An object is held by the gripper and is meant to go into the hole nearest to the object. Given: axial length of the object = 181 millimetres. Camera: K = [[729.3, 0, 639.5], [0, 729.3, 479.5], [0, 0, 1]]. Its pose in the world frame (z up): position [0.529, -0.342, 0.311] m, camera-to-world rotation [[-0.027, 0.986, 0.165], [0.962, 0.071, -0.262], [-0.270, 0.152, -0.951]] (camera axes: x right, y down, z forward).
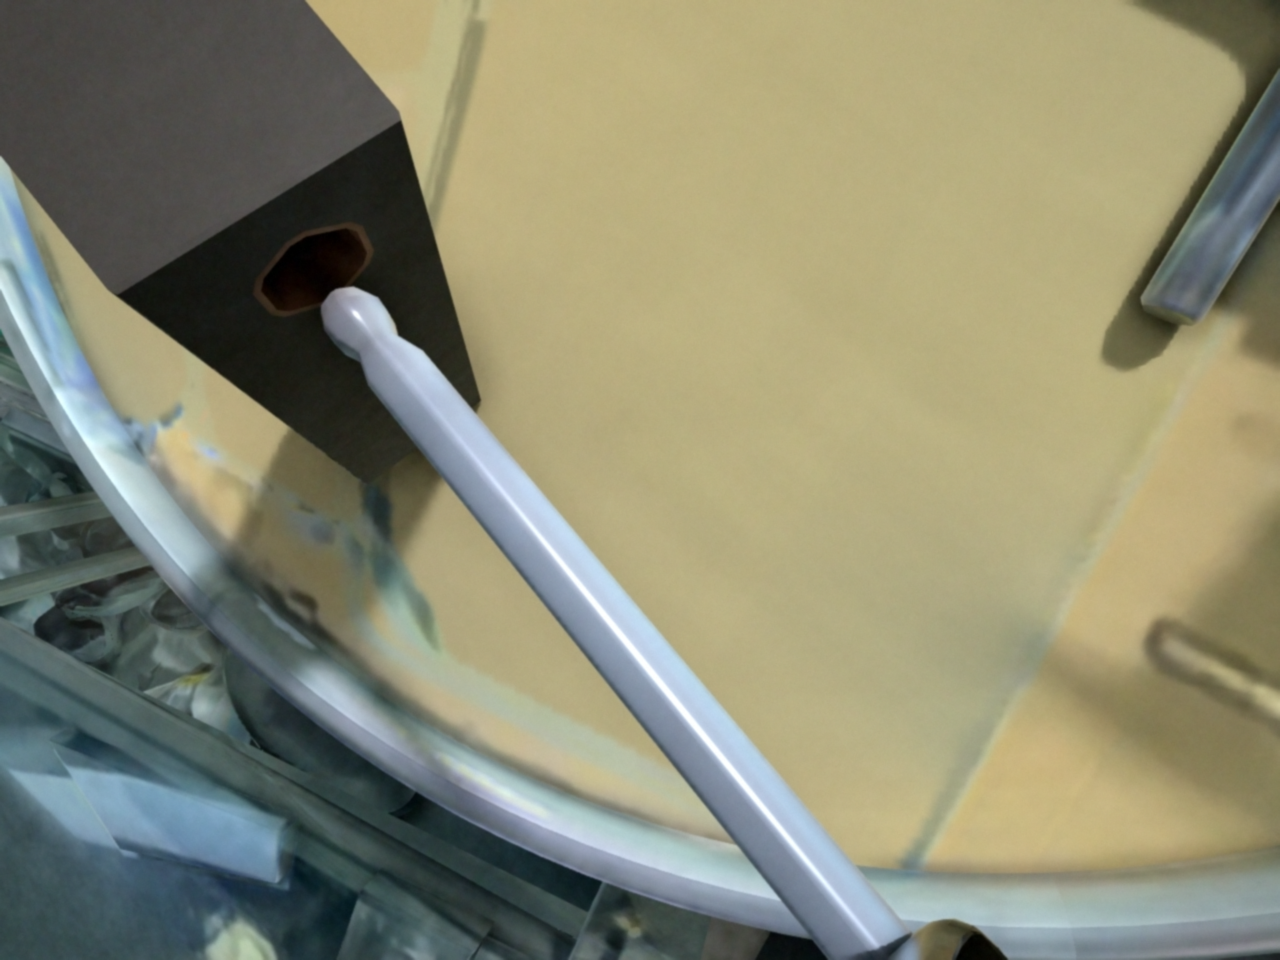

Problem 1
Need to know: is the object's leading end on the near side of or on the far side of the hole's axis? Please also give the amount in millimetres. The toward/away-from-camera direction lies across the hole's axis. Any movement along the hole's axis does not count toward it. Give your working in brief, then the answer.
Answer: Leading end at (342, 304), hole at (316, 271)
Gap along the axis ≈ 2.5 mm
Pushed straight in, it lands at (328, 286)
Its miss has a component of 19.6 px to the far side
Scale that way ≈ 5.23 px/mm
Offset = 19.6 / 5.23 = 3.7 mm
Answer: Far side, 3.7 mm
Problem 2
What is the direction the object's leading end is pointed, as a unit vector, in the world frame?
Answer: [-0.65, -0.74, -0.17]
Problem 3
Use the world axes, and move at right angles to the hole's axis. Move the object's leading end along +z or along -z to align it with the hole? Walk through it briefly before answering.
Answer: Move right ≈ 0.1 mm, along [-0.61, 0.65, -0.45]
Move to the far side ≈ -3.7 mm, along [0.31, -0.33, -0.89]
z: 0.1 × -0.45 + -3.7 × -0.89 = 3.2 mm
Answer: +z
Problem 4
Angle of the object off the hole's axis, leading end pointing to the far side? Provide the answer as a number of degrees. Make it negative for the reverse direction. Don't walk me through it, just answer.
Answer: 11
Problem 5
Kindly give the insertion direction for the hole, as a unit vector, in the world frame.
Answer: [-0.73, -0.69, 0.00]
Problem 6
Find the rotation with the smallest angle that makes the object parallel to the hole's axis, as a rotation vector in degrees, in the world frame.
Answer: [-7, 7, -5]
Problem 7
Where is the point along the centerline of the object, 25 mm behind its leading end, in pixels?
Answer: (482, 473)
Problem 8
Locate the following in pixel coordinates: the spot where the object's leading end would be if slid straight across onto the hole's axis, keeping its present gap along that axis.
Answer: (331, 289)
